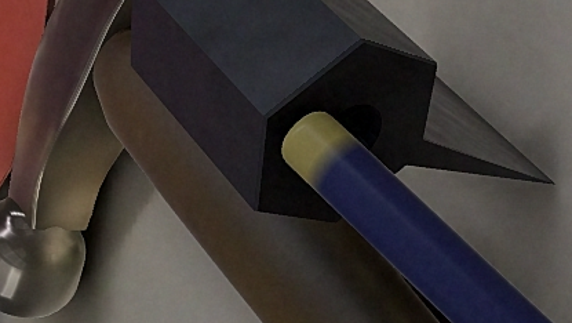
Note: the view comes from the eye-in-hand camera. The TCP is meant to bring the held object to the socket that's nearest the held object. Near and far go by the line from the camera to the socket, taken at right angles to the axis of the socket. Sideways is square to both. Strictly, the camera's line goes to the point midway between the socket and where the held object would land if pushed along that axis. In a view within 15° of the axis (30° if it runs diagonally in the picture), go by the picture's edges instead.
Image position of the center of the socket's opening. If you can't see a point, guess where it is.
(349, 137)
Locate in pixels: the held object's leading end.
(301, 132)
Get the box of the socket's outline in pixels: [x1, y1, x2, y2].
[315, 104, 381, 169]
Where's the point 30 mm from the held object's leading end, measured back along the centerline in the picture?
(473, 295)
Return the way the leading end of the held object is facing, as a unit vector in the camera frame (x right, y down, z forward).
[-0.70, -0.62, 0.37]
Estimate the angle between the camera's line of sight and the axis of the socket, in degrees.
53 degrees
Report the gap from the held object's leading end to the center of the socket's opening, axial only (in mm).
2 mm
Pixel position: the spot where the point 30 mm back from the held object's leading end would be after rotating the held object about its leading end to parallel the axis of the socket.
(447, 287)
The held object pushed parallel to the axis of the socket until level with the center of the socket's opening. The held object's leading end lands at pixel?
(294, 124)
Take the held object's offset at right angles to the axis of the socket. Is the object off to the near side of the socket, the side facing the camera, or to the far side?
near
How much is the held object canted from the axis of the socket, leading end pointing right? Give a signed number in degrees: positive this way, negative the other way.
-3
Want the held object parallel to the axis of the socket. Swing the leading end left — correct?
no
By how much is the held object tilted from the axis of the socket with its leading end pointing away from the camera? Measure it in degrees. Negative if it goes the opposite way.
-14
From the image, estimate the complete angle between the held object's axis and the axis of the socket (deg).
14 degrees
